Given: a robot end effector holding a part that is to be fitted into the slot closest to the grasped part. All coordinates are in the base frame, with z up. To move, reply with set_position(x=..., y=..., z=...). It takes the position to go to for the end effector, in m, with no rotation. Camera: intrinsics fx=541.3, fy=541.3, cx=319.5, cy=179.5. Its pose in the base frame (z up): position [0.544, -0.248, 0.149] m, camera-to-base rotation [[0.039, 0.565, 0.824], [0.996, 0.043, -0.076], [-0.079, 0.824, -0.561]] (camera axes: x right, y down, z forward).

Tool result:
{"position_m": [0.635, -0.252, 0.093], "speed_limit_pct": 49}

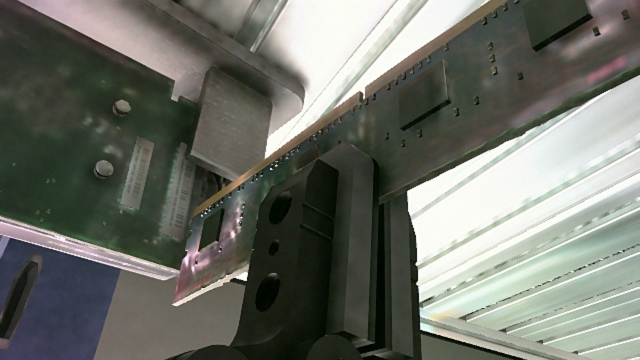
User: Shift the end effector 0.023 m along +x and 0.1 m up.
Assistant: set_position(x=0.658, y=-0.252, z=0.193)
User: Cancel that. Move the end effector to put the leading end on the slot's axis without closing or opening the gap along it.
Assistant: set_position(x=0.623, y=-0.265, z=0.080)
